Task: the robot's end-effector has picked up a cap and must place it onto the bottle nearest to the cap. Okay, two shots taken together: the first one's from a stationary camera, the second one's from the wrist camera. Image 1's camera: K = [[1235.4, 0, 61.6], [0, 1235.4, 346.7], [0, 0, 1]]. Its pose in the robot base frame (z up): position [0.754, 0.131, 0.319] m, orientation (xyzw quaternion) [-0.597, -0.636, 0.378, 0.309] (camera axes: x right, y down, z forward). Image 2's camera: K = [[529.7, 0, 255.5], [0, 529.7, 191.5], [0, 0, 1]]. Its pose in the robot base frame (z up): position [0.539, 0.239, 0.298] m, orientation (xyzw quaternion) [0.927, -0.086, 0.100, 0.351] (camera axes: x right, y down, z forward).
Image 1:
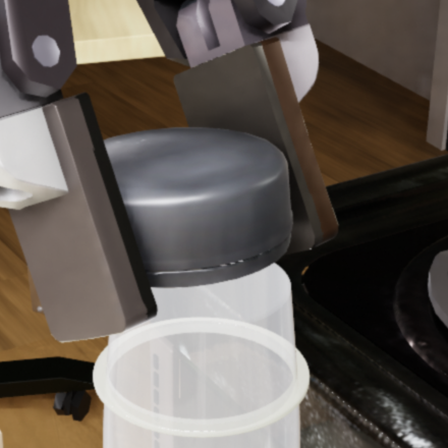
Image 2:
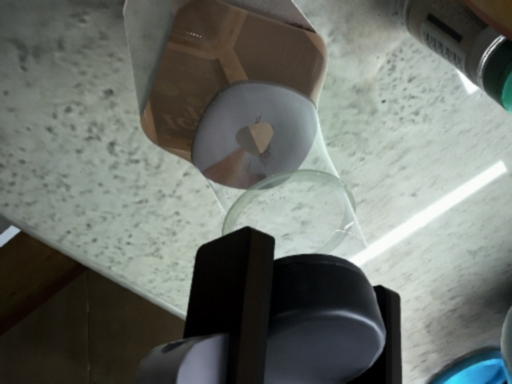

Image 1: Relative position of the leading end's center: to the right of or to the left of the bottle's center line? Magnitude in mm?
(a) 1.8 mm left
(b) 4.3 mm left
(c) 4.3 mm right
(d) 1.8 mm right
b
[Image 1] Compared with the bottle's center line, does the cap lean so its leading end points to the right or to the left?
right
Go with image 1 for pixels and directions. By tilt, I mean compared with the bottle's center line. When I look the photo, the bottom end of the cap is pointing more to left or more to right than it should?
right
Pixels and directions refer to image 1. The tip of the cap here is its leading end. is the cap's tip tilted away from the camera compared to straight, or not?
no
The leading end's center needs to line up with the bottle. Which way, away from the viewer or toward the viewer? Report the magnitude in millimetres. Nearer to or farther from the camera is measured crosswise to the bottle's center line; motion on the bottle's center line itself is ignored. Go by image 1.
7.0 mm toward
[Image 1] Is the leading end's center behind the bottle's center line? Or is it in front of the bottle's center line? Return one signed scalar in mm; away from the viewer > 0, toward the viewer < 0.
7.0
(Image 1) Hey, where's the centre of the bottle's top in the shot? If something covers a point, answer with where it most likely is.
(201, 282)
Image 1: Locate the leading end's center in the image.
(176, 244)
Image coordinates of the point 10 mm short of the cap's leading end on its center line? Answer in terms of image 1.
(174, 190)
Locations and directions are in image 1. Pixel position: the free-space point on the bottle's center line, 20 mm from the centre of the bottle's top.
(201, 175)
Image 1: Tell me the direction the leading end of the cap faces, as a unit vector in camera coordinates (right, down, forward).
[0.08, 0.90, 0.44]
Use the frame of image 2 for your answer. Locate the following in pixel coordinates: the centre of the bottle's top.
(314, 274)
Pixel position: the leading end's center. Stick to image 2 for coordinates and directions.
(293, 303)
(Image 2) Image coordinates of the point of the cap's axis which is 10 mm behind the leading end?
(302, 337)
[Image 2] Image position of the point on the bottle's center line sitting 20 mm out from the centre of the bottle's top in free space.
(343, 340)
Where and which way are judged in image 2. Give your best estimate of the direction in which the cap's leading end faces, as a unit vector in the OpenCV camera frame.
[-0.16, -0.67, 0.72]
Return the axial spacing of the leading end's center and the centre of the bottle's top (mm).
3.9
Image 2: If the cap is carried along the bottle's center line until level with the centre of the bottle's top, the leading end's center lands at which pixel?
(289, 291)
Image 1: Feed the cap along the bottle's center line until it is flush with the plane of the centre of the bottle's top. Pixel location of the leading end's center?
(176, 263)
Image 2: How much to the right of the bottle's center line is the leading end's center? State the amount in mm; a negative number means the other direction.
-7.7
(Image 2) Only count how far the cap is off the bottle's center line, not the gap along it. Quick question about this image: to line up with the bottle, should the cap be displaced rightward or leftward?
It should be displaced rightward.
